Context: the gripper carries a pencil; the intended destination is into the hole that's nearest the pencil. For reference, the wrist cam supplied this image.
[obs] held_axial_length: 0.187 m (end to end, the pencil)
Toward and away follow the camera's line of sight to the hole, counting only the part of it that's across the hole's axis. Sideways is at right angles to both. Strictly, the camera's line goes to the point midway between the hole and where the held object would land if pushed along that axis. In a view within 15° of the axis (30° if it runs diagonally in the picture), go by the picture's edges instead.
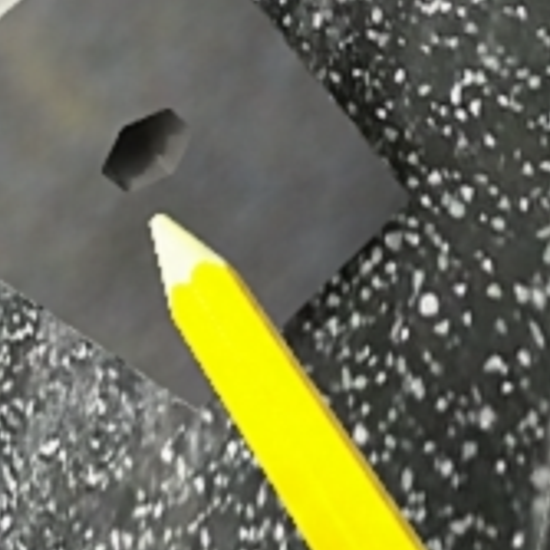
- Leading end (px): [157, 218]
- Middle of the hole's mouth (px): [148, 150]
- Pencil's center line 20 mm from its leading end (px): [250, 365]
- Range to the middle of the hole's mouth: 12.5 cm
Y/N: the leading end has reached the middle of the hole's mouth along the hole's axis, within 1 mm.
No
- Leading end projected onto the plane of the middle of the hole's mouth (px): [132, 182]
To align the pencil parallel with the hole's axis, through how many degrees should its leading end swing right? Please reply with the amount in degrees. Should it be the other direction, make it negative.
-1
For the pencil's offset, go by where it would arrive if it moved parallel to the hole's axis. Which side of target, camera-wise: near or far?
Far.
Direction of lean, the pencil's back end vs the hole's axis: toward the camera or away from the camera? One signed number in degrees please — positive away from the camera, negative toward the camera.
-1
